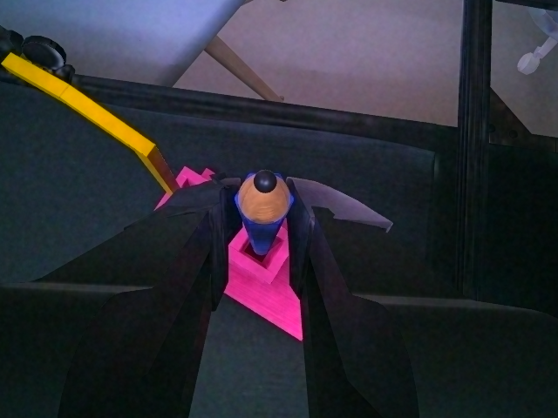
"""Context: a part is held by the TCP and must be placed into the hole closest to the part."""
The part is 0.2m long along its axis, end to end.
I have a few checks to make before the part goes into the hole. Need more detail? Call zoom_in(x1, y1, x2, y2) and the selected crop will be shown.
zoom_in(210, 200, 310, 300)
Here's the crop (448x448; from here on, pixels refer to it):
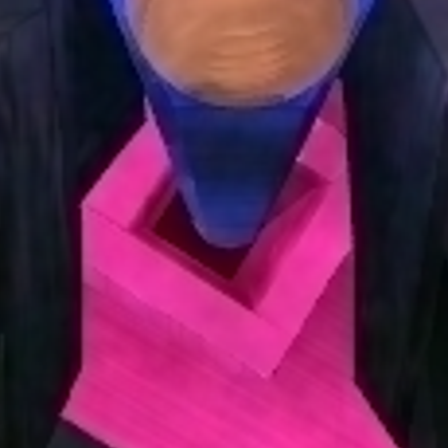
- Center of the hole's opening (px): (230, 206)
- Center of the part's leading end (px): (229, 209)
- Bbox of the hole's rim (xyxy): [130, 107, 329, 308]
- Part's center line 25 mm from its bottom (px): (230, 199)
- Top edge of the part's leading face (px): (230, 170)
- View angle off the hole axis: 6°
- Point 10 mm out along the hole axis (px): (235, 201)
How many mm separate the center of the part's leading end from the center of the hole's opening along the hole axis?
Hard to tell from nearly end-on: roughly 0 to 22 mm. A side view would settle it.
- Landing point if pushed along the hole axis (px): (228, 210)
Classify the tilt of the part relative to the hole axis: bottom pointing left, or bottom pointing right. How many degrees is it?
3° right
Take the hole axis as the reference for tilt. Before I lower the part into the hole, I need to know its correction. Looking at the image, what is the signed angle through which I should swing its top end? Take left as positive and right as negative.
-3°
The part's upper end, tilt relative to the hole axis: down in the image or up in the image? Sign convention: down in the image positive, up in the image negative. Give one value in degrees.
1
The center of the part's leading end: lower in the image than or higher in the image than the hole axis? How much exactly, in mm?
0.5 mm lower
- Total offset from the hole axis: 0.6 mm
